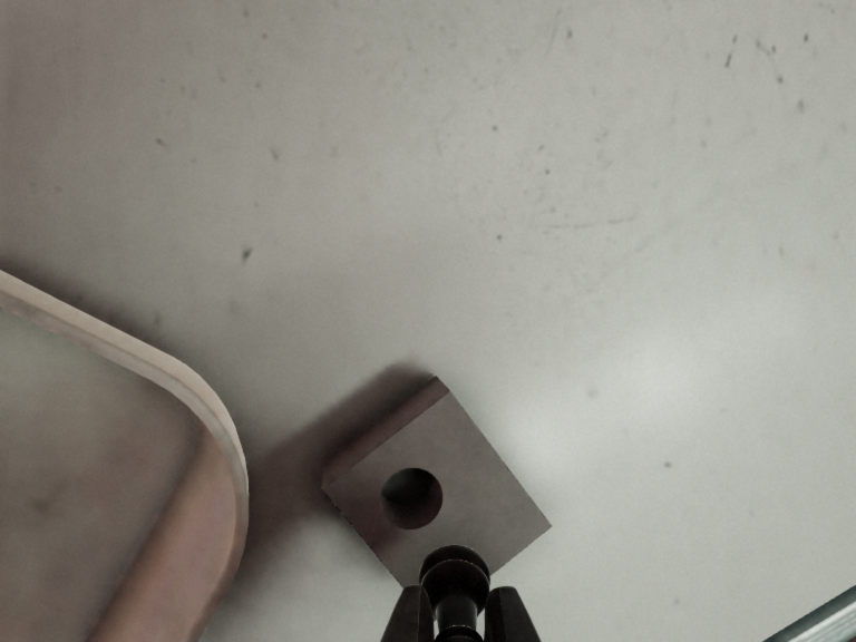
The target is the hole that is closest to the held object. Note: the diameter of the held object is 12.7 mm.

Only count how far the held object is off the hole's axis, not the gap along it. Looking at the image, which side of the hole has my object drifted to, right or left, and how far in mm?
Right, 3.2 mm

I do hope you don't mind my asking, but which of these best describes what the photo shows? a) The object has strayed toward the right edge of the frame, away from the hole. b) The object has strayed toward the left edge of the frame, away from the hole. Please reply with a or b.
a

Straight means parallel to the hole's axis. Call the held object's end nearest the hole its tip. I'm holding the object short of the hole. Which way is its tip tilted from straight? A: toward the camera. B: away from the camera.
A

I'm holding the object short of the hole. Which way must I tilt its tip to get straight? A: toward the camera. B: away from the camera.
B

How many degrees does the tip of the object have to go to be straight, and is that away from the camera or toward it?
8°, away from the camera

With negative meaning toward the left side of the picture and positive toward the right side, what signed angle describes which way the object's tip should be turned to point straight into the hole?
-11°

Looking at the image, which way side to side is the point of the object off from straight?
Right

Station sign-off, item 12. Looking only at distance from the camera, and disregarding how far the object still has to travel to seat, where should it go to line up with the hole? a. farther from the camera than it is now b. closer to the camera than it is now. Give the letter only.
b

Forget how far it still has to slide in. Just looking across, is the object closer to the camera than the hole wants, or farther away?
farther away

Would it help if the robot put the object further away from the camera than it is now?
No
